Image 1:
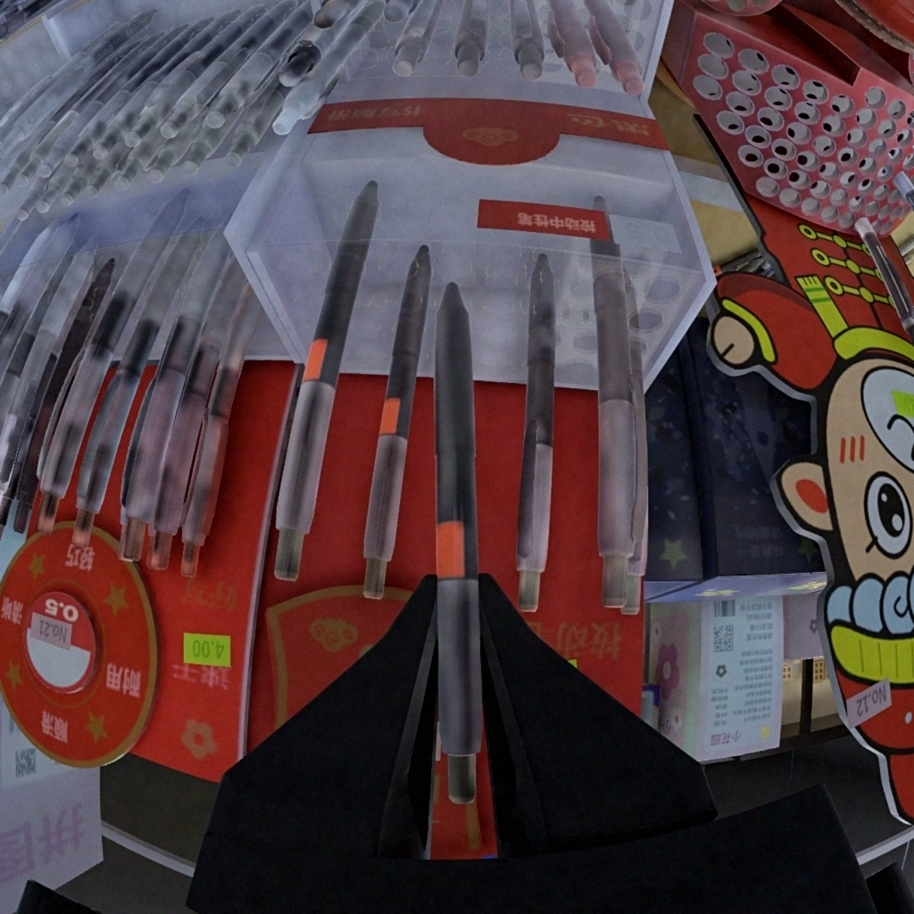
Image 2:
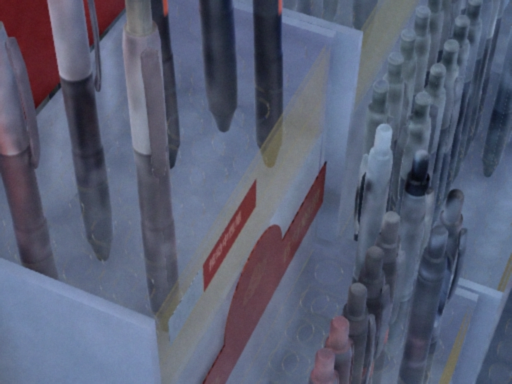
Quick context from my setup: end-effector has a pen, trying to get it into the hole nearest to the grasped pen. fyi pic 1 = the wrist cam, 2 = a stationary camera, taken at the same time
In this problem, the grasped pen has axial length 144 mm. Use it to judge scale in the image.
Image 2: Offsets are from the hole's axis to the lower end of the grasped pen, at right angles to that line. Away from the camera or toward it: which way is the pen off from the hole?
away

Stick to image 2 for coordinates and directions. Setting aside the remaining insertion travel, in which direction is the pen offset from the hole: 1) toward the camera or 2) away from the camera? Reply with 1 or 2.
2

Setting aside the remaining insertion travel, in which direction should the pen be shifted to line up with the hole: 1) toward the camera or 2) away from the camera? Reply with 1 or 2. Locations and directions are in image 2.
1

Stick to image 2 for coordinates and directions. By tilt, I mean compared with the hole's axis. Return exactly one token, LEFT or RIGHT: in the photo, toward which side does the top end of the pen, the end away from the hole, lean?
LEFT

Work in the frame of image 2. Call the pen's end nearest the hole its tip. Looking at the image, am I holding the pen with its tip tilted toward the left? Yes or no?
No

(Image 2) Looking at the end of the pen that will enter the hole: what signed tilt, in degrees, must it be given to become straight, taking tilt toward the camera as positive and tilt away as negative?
5.0°

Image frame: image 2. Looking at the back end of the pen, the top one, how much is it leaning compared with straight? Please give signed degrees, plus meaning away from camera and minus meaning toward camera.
-5.0°

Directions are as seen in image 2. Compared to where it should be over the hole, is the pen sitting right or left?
left

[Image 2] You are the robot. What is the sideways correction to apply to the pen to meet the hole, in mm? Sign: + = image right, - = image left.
+2 mm

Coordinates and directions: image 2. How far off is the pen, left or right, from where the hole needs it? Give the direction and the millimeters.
2 mm left
